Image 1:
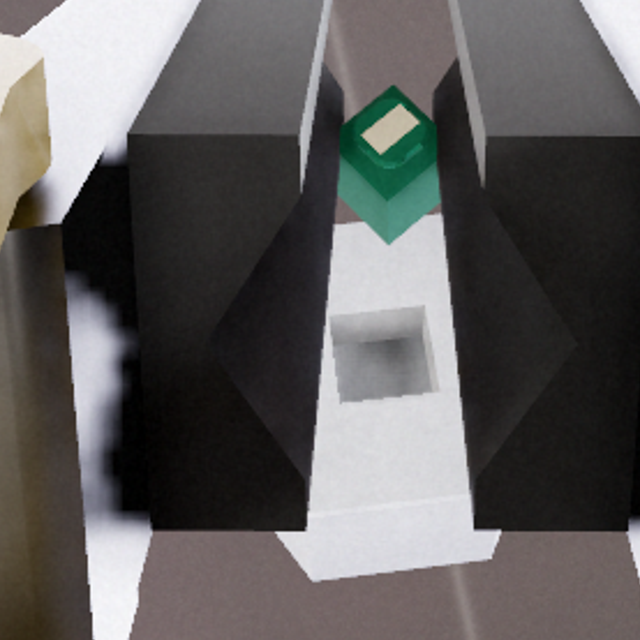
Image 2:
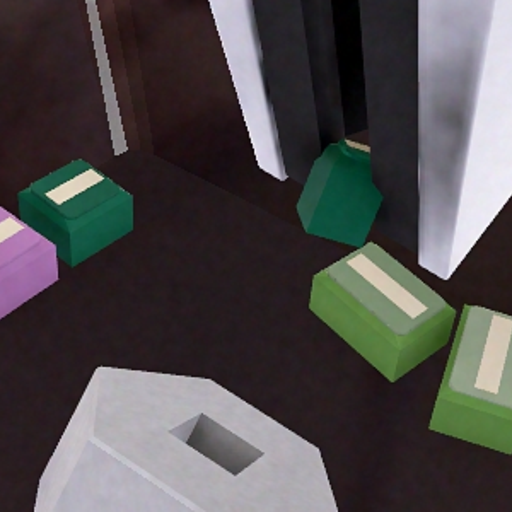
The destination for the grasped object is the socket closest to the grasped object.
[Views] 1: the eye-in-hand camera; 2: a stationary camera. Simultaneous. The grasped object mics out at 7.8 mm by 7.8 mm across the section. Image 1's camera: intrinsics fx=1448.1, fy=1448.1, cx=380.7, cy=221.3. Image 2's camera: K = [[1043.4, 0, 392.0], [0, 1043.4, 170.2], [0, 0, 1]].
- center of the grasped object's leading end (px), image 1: (391, 189)
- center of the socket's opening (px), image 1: (383, 353)
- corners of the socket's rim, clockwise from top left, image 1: (328, 315), (425, 305), (440, 391), (339, 403)
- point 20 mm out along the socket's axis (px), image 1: (385, 256)
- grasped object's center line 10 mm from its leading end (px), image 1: (390, 138)
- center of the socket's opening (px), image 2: (217, 443)
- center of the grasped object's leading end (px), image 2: (328, 227)
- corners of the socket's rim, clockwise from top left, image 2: (167, 431), (201, 412), (265, 453), (235, 476)
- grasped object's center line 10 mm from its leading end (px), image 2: (356, 159)
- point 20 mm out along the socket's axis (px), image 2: (283, 317)
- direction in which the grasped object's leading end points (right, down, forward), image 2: [-0.38, 0.89, 0.27]
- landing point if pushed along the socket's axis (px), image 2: (213, 446)
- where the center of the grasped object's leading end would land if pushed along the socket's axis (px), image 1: (386, 366)

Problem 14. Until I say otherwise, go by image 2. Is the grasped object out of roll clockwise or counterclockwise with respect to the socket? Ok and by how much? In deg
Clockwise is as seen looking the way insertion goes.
35 deg counterclockwise

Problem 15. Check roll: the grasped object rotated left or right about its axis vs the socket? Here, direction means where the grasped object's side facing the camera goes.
right

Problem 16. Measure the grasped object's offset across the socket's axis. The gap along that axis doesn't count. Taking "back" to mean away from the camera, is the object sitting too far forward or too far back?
too far forward

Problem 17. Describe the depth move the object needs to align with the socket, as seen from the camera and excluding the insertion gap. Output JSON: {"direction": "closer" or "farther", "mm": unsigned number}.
{"direction": "farther", "mm": 2}

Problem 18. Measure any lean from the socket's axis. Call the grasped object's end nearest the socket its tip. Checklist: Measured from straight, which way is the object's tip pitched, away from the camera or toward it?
The tip is pitched 9° away from the camera.

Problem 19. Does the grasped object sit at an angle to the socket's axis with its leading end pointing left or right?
right
